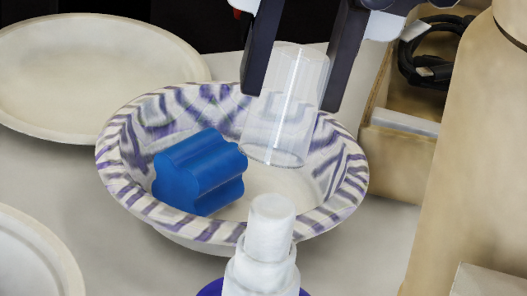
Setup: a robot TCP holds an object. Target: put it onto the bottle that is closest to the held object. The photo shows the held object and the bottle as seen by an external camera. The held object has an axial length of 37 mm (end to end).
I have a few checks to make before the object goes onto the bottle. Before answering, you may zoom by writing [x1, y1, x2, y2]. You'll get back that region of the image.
[90, 0, 340, 250]
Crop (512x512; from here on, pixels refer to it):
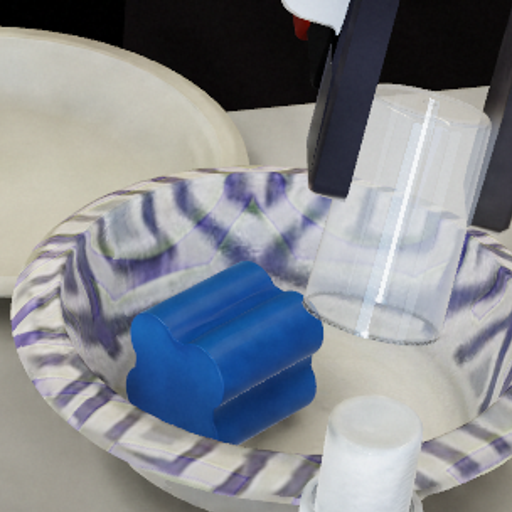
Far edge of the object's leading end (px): [371, 299]
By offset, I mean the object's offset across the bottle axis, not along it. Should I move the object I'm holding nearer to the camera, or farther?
I should move it farther.
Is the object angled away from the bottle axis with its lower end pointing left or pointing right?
Left
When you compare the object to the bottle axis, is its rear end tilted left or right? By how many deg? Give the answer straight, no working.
Right, 7°
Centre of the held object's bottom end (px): [371, 319]
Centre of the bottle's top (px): [376, 421]
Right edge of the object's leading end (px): [439, 337]
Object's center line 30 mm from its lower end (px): [418, 144]
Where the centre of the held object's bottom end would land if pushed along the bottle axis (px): [356, 431]
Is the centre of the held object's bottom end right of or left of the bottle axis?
Left
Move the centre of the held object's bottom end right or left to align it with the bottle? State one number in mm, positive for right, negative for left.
3.1
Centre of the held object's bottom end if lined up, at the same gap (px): [392, 308]
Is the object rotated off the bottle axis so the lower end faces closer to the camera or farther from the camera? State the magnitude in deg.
Closer, 19°
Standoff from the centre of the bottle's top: 23.3 mm
